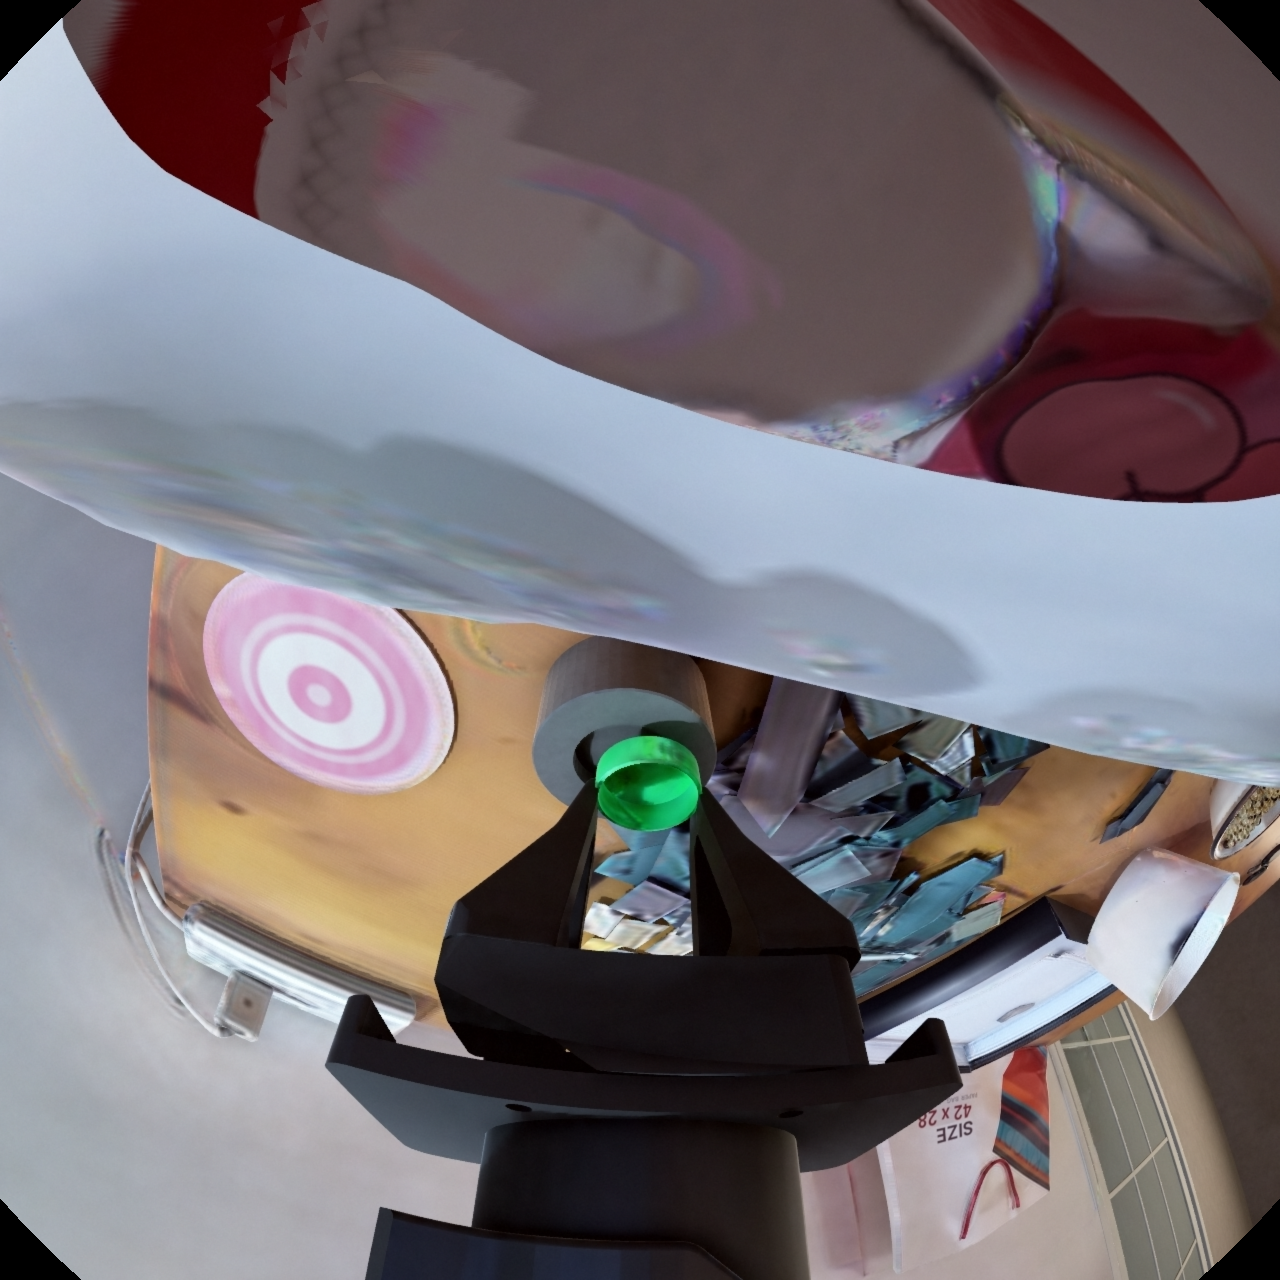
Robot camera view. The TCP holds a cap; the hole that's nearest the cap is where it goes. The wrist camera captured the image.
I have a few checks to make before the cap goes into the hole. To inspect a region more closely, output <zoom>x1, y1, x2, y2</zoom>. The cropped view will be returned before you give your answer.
<zoom>500, 620, 800, 920</zoom>
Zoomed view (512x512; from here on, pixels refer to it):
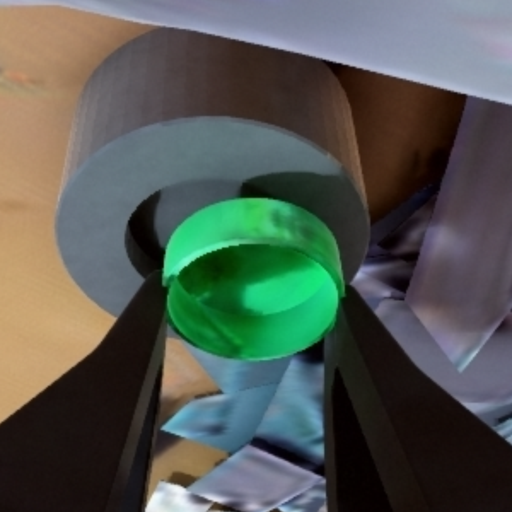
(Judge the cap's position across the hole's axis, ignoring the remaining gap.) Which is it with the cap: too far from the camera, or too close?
Too close to the camera, 3 mm.
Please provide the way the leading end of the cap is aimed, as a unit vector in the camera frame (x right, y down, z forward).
[0.00, -0.53, 0.85]
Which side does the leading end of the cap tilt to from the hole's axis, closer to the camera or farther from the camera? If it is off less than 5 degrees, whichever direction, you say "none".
none
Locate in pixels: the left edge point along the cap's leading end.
(165, 257)
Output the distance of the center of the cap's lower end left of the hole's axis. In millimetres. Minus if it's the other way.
-7
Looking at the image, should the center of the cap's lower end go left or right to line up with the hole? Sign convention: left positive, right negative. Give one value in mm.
7
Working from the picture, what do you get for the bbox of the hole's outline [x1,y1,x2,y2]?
[124, 177, 300, 302]
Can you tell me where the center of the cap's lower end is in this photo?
(252, 257)
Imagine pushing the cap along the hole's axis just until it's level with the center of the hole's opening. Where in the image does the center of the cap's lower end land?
(250, 229)
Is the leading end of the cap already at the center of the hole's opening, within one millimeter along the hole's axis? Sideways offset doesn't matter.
no
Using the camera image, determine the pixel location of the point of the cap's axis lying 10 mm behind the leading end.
(252, 300)
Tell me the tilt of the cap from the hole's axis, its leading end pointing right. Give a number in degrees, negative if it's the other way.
1
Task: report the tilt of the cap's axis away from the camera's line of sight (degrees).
45
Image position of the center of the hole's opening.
(212, 243)
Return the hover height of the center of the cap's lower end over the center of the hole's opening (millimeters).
7
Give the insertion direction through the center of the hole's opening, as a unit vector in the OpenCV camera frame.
[-0.02, -0.54, 0.84]
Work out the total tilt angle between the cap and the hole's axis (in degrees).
1
